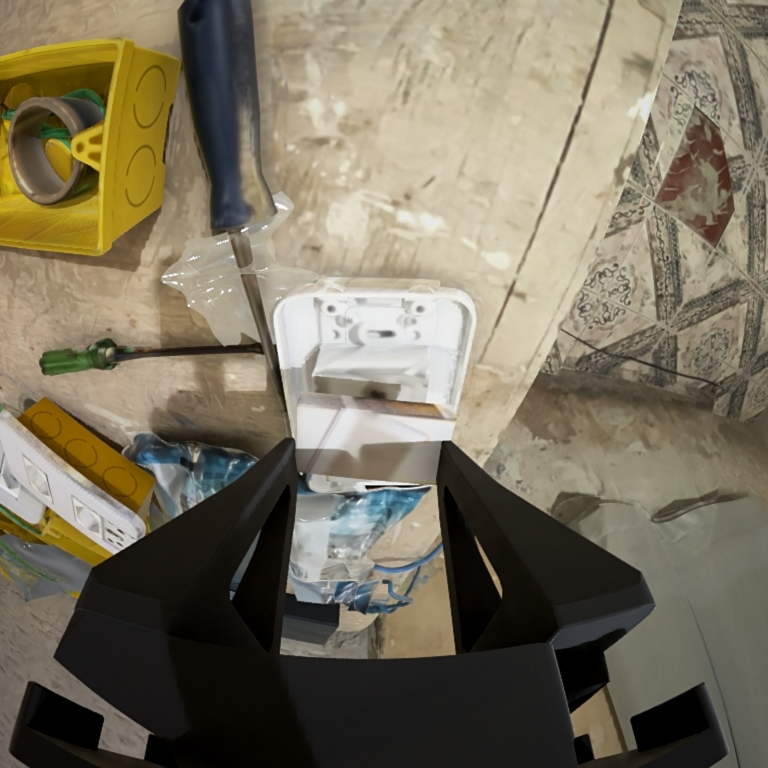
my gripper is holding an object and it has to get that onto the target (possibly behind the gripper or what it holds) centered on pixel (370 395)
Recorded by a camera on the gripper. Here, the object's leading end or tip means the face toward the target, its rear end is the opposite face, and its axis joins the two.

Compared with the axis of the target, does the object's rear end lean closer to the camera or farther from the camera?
Closer
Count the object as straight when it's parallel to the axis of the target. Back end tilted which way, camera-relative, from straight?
Toward the camera.
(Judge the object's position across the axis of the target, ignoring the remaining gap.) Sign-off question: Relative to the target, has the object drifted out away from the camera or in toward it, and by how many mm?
In toward the camera, 12.1 mm
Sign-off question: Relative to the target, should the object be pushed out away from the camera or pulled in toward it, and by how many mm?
Out away from the camera, 12.1 mm
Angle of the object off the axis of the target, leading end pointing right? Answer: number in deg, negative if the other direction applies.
-1
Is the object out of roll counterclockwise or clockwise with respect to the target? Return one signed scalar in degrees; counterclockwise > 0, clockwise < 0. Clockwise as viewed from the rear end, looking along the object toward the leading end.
-6
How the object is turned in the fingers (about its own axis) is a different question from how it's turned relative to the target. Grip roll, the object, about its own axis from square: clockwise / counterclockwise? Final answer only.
Clockwise
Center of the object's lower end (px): [371, 436]
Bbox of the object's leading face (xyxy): [297, 389, 452, 475]
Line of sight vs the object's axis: 34°
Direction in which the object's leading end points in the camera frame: [-0.04, -0.44, 0.90]
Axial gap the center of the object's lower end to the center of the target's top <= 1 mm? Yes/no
No
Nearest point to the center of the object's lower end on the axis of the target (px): [369, 460]
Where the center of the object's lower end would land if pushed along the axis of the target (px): [372, 371]
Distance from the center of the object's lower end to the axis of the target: 12.1 mm
